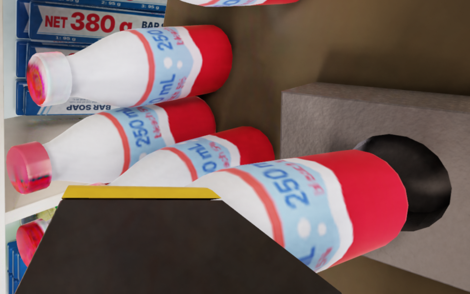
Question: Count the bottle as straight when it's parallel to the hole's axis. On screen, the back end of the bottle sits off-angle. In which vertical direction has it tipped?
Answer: Up
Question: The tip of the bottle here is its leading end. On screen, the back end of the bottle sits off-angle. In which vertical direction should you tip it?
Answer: Down
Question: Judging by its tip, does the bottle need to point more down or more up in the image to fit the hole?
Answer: up
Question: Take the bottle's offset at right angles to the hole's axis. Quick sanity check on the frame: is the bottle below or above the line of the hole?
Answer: Below
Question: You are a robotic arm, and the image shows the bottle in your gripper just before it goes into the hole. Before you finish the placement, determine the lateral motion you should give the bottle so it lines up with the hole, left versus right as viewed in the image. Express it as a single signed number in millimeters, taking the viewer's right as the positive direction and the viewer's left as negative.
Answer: +10.4 mm
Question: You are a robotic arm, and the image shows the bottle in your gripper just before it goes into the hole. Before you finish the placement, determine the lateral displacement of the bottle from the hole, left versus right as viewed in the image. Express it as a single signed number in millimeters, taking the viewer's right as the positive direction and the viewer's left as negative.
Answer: -10.4 mm
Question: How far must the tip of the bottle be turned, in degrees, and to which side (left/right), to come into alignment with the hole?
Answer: 10.9 degrees, left
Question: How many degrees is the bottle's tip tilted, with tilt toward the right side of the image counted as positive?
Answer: 10.9°
